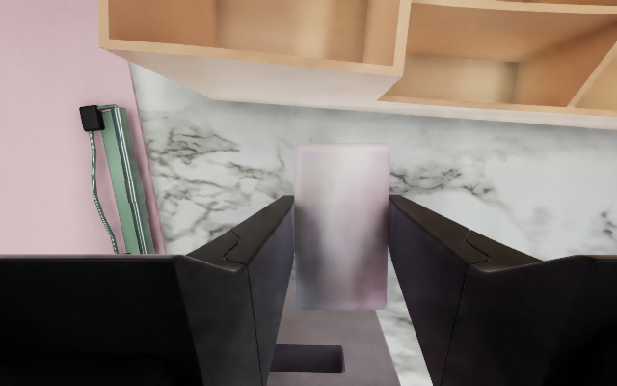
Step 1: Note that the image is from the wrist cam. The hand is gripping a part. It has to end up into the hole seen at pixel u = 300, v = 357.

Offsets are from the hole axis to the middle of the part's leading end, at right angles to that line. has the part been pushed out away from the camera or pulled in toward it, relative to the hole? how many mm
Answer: pulled in toward the camera, 5.2 mm
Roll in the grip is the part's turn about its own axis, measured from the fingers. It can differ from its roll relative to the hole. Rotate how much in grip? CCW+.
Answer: -2.7°
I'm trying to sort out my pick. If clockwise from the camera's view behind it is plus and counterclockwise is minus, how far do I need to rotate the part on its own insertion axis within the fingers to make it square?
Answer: 2.7°
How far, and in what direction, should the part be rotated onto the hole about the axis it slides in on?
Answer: 2.4 degrees clockwise
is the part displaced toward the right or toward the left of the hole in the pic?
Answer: toward the right
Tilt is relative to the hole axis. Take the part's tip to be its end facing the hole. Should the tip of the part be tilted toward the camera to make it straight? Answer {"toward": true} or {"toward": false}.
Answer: {"toward": false}
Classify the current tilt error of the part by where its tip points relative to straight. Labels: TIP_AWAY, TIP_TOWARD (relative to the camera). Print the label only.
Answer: TIP_TOWARD
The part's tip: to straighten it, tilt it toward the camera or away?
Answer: Away, by 2.0°.
